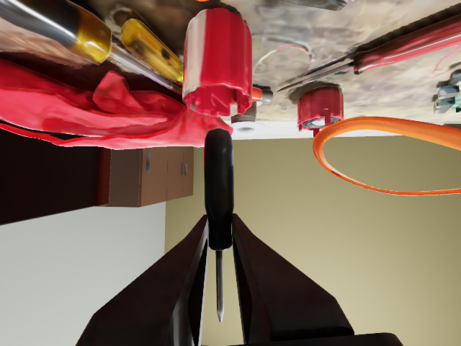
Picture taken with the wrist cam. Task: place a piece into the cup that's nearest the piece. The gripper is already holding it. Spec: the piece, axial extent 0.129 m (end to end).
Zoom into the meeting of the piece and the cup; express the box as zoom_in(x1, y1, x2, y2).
zoom_in(90, 50, 310, 270)
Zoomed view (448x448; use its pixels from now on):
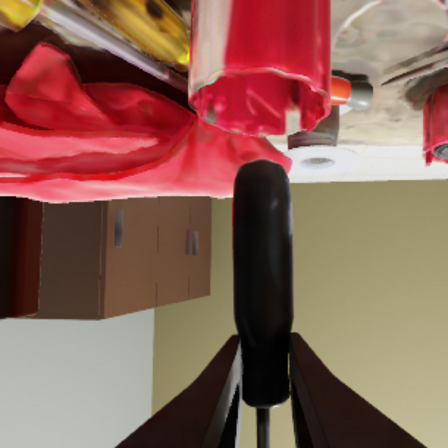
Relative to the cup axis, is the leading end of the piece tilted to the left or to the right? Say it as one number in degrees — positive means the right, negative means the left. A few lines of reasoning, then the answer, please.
Leading end at (261, 162)
50 mm back along its center line: (264, 306)
If it were straight, that would be at (260, 306)
The difference has a component of 4.2 px to the right
At about 2.94 px/mm, that's 4.2 / 2.94 = 1.4 mm
Its rear end leans asin(1.4 / 50) = 2° that way, so its leading end points to the left
=> -2
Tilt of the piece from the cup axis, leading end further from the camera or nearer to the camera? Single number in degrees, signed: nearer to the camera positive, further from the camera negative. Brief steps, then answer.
If it were straight, the piece would be seen about 72° from end-on
It's seen about 71° from end-on
Its rear end leans 72 - 71 = 1° nearer to the camera, so its leading end points further from the camera
=> -1
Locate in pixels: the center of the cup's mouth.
(261, 109)
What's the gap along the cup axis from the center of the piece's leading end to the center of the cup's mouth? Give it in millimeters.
20.3 mm
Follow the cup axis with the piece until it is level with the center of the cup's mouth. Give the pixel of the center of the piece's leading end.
(262, 106)
